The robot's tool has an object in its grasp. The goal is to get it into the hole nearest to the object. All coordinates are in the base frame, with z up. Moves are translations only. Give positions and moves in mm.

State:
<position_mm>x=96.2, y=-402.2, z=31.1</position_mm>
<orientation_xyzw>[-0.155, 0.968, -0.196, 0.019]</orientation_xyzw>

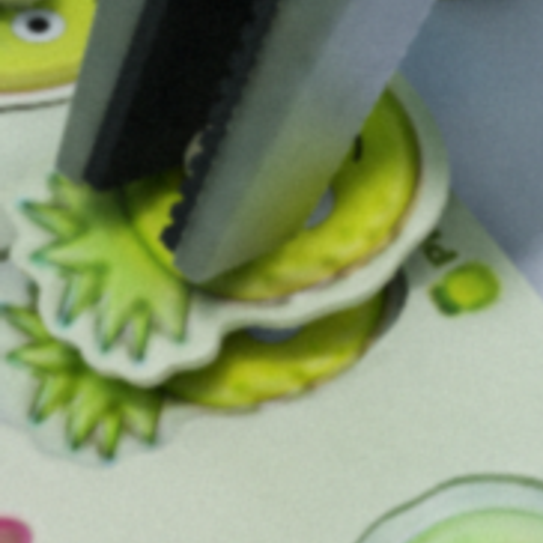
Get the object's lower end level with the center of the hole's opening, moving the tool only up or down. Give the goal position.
x=96.2, y=-402.2, z=16.8
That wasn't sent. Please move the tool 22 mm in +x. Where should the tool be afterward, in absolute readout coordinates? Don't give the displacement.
x=118.2, y=-402.2, z=31.1
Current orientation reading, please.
[-0.155, 0.968, -0.196, 0.019]
